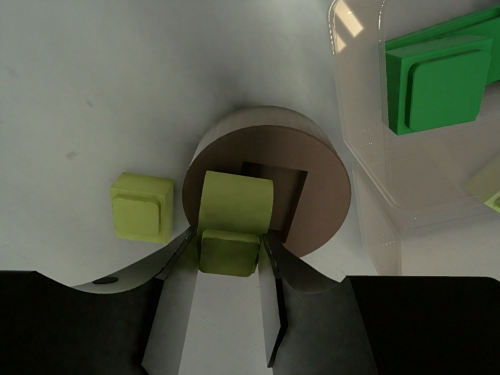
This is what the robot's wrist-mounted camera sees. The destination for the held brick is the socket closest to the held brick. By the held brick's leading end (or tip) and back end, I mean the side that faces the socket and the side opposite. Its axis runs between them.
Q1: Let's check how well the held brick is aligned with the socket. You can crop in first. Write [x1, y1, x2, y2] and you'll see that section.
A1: [160, 110, 370, 320]
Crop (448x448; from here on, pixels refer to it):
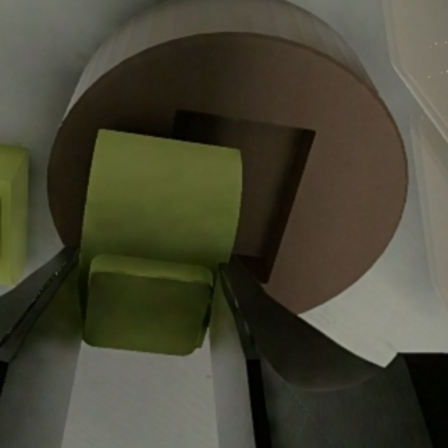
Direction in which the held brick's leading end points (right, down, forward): [0.00, -0.60, 0.80]
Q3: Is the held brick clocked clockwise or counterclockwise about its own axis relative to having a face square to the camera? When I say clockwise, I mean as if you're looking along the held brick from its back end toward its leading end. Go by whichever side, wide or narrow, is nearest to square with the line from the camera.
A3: Clockwise
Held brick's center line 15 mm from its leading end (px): [152, 262]
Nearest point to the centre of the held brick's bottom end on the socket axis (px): [226, 213]
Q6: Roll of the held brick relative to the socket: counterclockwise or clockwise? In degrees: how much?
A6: 1° clockwise
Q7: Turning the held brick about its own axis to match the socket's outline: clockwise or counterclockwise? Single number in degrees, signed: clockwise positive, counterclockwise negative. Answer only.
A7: -1
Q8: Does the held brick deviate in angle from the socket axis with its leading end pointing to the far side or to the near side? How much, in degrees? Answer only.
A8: 4° to the near side
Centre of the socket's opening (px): [226, 204]
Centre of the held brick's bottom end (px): [155, 218]
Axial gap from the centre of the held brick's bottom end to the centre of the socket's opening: 3.7 mm
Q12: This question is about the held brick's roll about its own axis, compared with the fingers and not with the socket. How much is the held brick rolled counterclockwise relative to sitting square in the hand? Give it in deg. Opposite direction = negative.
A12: -9
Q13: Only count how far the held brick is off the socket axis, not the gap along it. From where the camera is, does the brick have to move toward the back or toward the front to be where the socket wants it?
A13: front
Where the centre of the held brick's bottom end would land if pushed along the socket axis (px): [156, 209]
